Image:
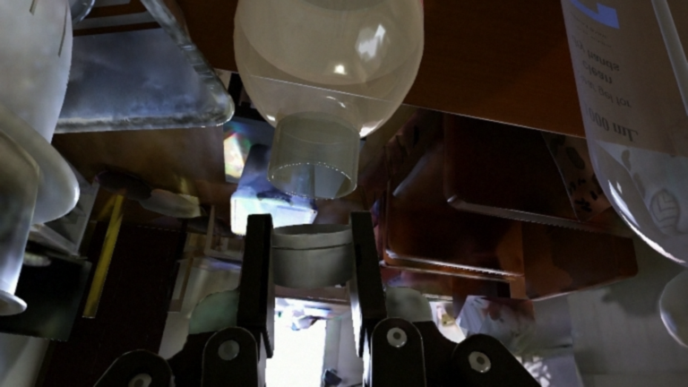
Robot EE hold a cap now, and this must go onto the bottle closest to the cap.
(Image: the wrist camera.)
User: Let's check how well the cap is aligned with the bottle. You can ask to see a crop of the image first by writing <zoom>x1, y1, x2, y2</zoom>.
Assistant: <zoom>220, 130, 420, 330</zoom>
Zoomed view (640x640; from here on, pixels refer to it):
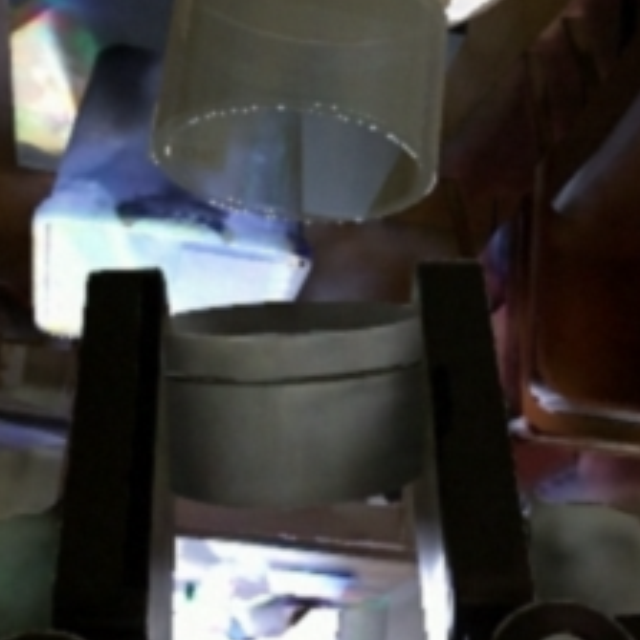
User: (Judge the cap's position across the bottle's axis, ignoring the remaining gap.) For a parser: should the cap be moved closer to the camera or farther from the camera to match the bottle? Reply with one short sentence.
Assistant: It should be moved closer to the camera.
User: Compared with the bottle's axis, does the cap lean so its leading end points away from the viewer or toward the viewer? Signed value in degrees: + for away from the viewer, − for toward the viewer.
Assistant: -26.3
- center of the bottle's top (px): [294, 168]
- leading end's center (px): [289, 316]
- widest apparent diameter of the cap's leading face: 280 px
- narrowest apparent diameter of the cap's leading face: 37 px
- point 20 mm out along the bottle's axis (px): [268, 380]
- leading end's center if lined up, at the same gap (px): [281, 275]
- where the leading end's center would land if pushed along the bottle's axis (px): [300, 215]
